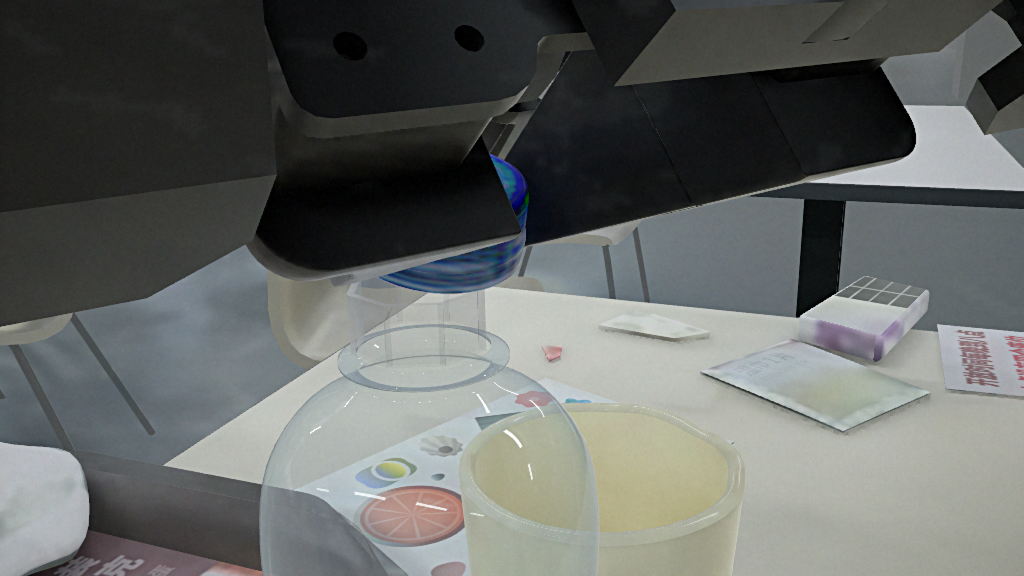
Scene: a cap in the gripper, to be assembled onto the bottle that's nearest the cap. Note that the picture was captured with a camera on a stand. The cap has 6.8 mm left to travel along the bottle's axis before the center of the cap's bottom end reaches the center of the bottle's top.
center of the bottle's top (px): (417, 284)
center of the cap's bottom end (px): (436, 249)
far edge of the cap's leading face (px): (436, 210)
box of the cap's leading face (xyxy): [350, 210, 521, 295]
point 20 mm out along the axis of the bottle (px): (411, 181)
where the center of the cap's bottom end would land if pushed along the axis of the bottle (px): (438, 283)
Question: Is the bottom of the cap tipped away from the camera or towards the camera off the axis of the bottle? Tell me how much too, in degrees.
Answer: 15 degrees away
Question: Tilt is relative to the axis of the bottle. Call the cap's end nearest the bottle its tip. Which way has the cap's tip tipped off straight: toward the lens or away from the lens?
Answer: Away from the lens, by 15°.
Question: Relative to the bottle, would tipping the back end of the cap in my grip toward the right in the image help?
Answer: No
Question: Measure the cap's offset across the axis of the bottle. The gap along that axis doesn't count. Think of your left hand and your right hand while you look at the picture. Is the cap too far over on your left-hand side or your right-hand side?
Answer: It's too far over on the right-hand side.
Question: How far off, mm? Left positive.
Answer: -4.0 mm
